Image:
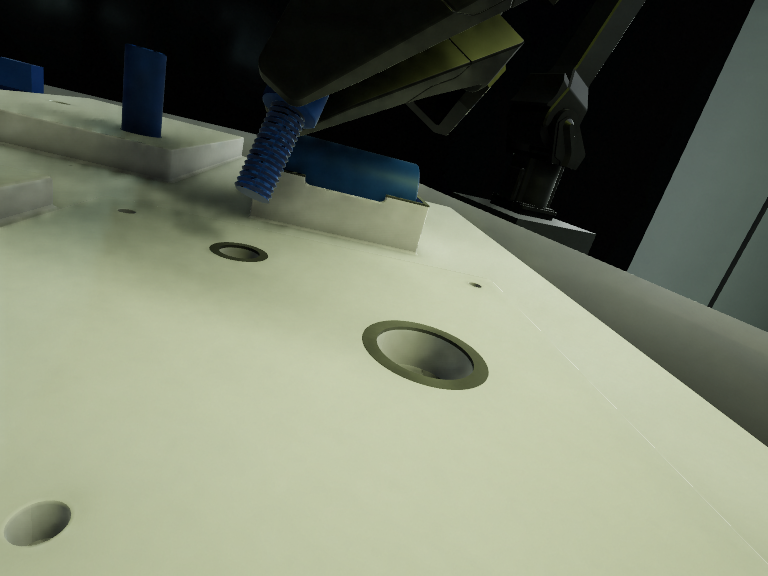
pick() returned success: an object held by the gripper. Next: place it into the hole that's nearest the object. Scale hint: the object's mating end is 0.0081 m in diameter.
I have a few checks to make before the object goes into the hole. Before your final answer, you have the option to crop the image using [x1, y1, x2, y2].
[190, 30, 470, 310]
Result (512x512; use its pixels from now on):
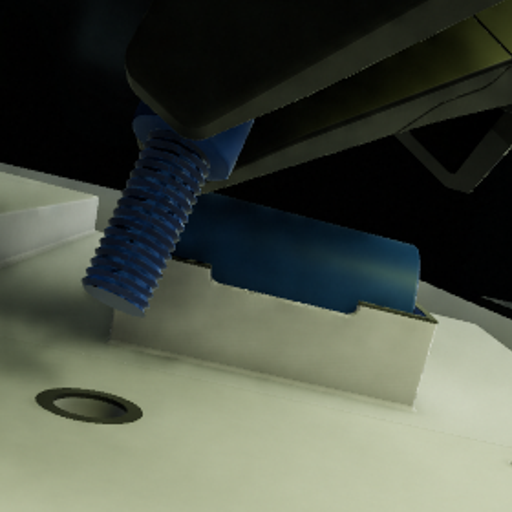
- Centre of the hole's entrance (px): (90, 405)
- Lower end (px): (112, 300)
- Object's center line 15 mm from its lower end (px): (163, 189)
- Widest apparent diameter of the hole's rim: 75 px
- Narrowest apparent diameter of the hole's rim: 22 px
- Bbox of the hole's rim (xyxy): [52, 392, 127, 418]
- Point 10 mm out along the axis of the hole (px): (102, 325)
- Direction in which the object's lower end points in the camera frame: [-0.37, 0.92, -0.13]
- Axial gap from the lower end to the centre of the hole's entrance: 1.3 cm
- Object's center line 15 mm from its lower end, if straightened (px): (132, 168)
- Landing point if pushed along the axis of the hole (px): (97, 405)

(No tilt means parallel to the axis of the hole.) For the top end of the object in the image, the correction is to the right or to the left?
left

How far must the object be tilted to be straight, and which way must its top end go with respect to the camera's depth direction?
23 degrees, top end toward the camera

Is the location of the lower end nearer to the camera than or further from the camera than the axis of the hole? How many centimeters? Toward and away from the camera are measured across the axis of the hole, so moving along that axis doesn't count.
0.0 cm

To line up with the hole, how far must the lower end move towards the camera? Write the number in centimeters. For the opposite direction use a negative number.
0.0

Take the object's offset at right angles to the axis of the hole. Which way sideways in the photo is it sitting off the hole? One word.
right

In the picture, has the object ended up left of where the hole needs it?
No
